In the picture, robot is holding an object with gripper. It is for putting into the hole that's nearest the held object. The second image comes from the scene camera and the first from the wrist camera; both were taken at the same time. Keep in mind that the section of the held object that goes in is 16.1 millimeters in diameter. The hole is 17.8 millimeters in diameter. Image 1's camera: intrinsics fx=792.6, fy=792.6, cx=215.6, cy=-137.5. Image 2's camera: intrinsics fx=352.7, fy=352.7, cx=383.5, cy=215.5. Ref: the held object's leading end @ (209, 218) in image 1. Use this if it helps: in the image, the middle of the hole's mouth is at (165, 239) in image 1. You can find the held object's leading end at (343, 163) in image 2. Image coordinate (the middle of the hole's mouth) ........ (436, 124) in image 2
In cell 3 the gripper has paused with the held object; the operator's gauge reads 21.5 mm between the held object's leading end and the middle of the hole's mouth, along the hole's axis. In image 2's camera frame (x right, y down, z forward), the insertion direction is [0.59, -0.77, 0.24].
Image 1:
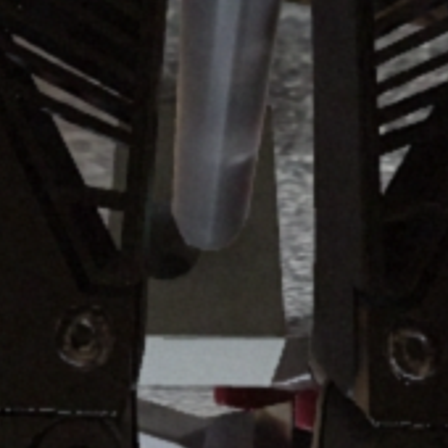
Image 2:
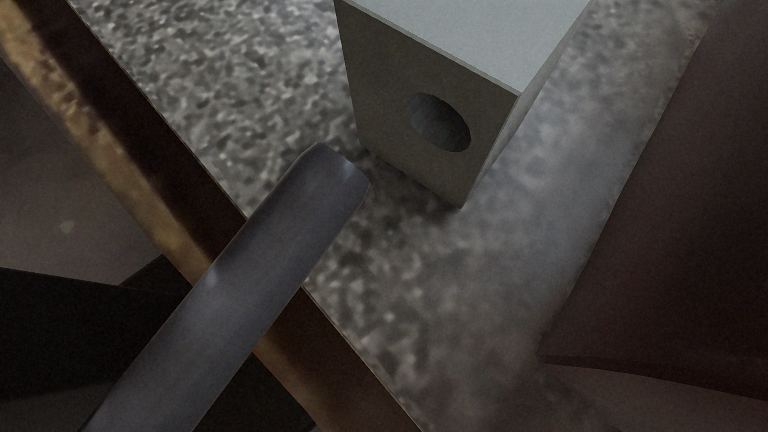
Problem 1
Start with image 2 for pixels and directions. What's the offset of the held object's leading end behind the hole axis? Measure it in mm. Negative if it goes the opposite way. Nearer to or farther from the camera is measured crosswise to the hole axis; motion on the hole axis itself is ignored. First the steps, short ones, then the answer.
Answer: Image 2: leading end at (343, 163), hole at (436, 124)
Image 1: leading end at (209, 218), hole at (165, 239)
Let g be the gap along the axis, d the offset away from image 2's camera, and s the offset to the right in image 2
s ≈ -10.1 mm
In image 2 it looks 17.7 mm out along the axis: 0.86 g + 0.51 d + 0.04 s = 17.7
In image 1 it looks 4.0 mm out along the axis: 0.37 g + 0.87 d + 0.32 s = 4.0
Solving: g = 21.6 mm, d = -0.9 mm
=> -0.9

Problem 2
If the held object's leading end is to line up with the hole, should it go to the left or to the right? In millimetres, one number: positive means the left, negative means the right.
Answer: -10.1

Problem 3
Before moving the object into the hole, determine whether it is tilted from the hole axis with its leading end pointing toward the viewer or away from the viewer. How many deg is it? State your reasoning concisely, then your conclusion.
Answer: Leading end at (343, 163)
50 mm back along its center line: (185, 368)
If it were straight, that would be at (164, 374)
The difference has a component of 15.2 px away from the viewer
At about 2.48 px/mm, that's 15.2 / 2.48 = 6.1 mm
Its back end leans asin(6.1 / 50) = 7° that way, so its leading end points toward the viewer
=> Toward, 7°
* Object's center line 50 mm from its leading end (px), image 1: (225, 60)
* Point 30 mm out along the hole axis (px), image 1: (166, 179)
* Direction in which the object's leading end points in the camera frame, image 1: [-0.06, 0.81, 0.58]
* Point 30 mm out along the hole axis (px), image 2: (355, 226)
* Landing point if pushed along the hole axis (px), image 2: (404, 92)
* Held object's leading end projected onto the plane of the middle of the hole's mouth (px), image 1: (204, 258)
